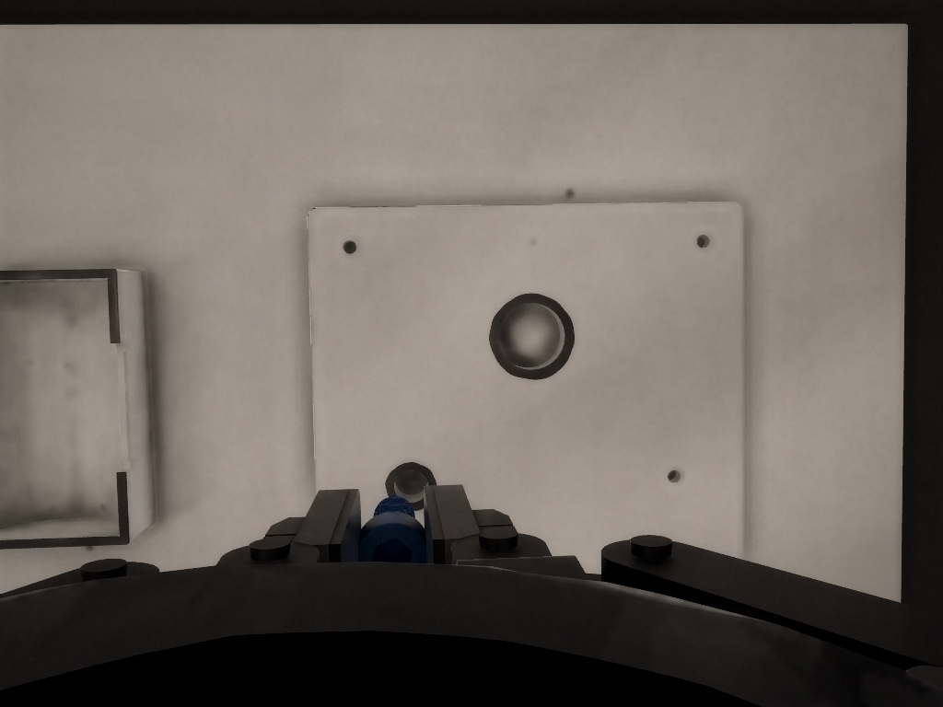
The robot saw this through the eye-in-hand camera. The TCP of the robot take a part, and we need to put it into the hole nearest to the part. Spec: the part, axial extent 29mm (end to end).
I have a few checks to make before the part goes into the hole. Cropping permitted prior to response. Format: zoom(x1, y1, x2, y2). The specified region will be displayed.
zoom(290, 400, 470, 580)
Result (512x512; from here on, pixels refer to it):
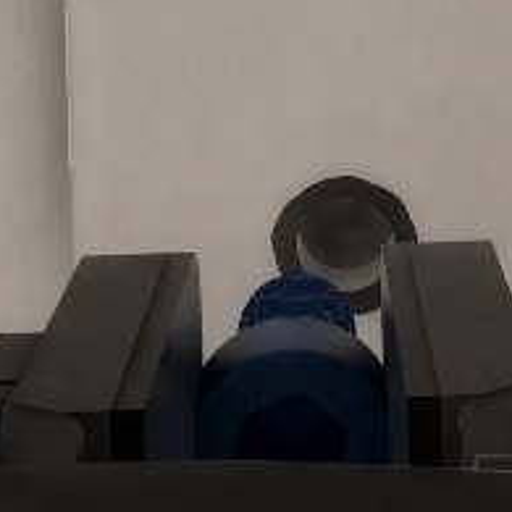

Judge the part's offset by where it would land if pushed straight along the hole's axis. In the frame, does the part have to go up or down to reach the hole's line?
It has to go down in the frame.

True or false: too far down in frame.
False

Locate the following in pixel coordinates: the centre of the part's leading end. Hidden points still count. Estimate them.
[297, 330]

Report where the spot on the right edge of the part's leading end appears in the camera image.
[357, 329]

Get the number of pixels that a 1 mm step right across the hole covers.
11.2

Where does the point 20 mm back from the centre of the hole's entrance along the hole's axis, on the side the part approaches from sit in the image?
[344, 298]

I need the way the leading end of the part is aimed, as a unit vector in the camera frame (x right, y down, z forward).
[-0.08, -0.07, 0.99]

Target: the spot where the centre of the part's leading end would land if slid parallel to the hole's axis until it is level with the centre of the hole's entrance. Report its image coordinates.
[311, 189]

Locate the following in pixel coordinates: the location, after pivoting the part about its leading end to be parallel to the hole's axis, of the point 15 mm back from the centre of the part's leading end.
[292, 389]
